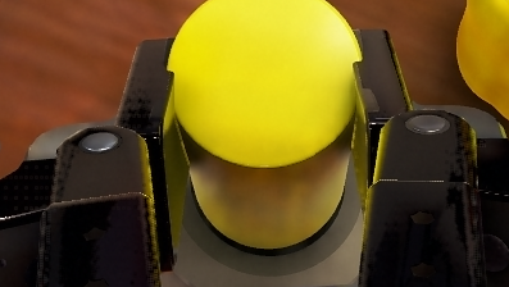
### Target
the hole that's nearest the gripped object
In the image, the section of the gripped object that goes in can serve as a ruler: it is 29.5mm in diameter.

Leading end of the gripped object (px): (269, 172)
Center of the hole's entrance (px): (268, 178)
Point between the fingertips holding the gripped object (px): (267, 88)
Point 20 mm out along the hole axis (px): (279, 141)
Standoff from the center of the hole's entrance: 3.6 mm
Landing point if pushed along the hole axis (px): (267, 178)
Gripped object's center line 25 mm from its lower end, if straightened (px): (284, 123)
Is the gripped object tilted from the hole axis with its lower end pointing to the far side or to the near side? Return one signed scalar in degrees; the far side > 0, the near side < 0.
+6
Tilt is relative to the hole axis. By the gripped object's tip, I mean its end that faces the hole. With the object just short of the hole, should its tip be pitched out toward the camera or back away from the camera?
Out toward the camera
